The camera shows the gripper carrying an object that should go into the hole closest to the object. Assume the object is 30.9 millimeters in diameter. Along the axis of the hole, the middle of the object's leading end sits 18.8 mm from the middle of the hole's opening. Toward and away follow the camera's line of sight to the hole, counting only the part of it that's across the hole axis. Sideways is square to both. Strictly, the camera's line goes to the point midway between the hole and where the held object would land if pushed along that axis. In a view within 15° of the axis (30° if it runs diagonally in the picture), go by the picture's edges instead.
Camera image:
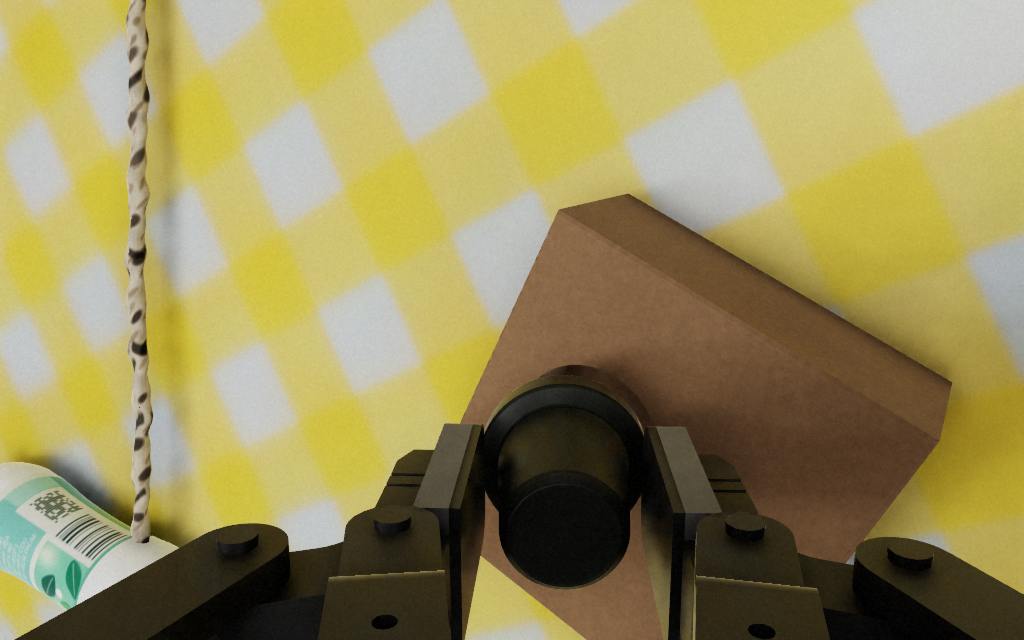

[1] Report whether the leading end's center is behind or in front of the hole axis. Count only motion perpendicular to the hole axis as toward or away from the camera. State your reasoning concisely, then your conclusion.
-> Leading end at (563, 450), hole at (584, 438)
Gap along the axis ≈ 18.8 mm
Pushed straight in, it lands at (602, 420)
Its miss has a component of 25.6 px toward the viewer
Scale that way ≈ 4.09 px/mm
Offset = 25.6 / 4.09 = 6.3 mm
So: In front

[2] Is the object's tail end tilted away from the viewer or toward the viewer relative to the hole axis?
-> Toward

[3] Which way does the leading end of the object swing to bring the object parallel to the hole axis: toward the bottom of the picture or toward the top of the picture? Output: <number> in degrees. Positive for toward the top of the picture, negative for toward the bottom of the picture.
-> -18

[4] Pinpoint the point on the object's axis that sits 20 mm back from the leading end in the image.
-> (564, 497)

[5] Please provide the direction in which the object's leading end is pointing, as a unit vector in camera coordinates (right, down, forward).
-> [0.05, -0.25, 0.97]

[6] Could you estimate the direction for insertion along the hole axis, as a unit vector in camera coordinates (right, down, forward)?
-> [0.49, -0.21, 0.85]

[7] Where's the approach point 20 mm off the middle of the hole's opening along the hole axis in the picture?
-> (540, 471)

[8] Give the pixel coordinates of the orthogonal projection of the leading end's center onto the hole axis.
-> (543, 469)

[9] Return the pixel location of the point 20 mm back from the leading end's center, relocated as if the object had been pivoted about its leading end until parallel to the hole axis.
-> (512, 489)
